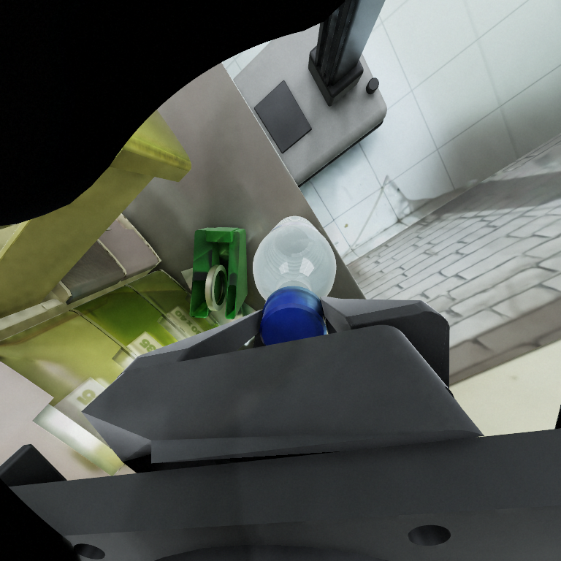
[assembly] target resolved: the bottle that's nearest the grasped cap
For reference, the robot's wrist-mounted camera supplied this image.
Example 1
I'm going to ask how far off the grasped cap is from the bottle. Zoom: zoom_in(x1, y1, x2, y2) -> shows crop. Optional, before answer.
zoom_in(200, 240, 330, 370)
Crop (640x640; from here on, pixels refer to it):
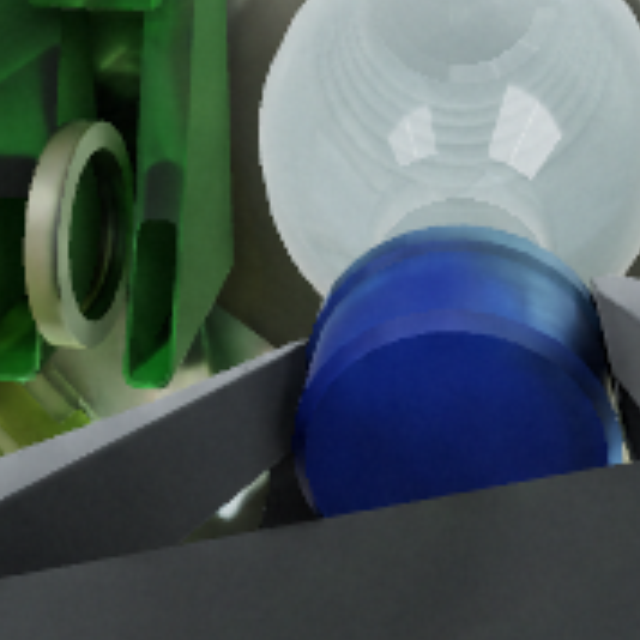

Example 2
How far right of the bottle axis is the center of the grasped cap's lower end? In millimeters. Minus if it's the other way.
0.0

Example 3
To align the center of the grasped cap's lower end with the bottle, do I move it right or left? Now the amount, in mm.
0.0 mm

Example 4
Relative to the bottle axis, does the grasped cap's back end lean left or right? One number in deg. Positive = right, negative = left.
-1

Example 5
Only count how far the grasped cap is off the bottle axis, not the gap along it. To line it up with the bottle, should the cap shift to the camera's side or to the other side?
the other side

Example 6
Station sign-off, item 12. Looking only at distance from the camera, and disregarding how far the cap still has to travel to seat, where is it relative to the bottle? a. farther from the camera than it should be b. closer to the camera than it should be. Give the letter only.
b

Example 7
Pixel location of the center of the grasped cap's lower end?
(459, 362)

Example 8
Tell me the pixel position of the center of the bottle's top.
(460, 282)

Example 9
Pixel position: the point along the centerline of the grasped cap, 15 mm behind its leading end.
(456, 436)

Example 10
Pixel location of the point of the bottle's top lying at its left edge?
(370, 280)

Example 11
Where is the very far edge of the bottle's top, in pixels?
(459, 362)

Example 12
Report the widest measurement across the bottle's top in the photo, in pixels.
179

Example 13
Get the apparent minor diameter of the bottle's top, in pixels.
162

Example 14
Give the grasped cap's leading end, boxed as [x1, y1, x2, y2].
[311, 224, 611, 486]

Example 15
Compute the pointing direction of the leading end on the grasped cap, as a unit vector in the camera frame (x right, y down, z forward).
[0.08, -0.37, 0.93]

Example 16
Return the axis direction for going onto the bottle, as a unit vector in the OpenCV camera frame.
[0.06, -0.33, 0.94]

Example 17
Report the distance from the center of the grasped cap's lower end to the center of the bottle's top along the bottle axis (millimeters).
30.1

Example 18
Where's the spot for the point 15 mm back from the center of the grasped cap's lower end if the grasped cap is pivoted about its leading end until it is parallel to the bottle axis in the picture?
(458, 432)

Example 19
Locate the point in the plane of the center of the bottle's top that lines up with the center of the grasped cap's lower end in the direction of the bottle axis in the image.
(460, 262)

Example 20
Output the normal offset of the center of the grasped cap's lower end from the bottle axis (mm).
3.1

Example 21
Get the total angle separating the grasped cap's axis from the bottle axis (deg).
2
